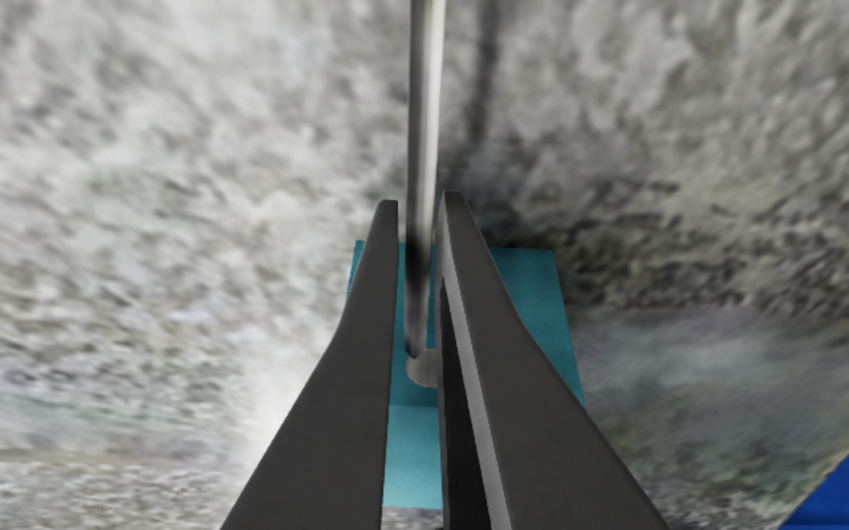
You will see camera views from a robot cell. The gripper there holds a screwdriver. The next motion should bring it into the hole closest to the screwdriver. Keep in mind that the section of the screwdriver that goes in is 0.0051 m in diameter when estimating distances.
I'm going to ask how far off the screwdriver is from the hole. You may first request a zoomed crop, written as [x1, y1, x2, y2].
[320, 250, 500, 430]
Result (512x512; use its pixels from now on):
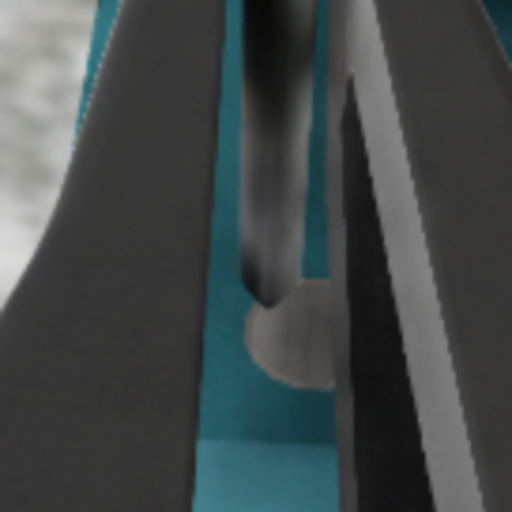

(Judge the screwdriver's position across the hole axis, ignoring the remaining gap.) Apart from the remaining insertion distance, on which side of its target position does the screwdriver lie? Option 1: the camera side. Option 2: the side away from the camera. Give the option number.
1

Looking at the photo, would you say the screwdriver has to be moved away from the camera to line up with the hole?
Yes

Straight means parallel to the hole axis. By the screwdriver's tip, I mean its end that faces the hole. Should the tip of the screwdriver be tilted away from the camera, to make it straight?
No

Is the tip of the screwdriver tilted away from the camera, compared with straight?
Yes

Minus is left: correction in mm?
4 mm

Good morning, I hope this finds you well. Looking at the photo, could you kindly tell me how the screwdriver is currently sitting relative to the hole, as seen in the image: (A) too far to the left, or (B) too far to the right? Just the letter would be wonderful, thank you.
A
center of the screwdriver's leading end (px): (268, 305)
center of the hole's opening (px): (314, 332)
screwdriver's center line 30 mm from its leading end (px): (277, 71)
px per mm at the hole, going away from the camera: 9.3
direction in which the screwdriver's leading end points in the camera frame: [-0.03, 0.66, 0.75]
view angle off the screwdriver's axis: 32°
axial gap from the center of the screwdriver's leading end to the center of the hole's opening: 5 mm
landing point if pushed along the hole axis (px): (266, 344)
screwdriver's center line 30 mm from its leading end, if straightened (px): (283, 32)
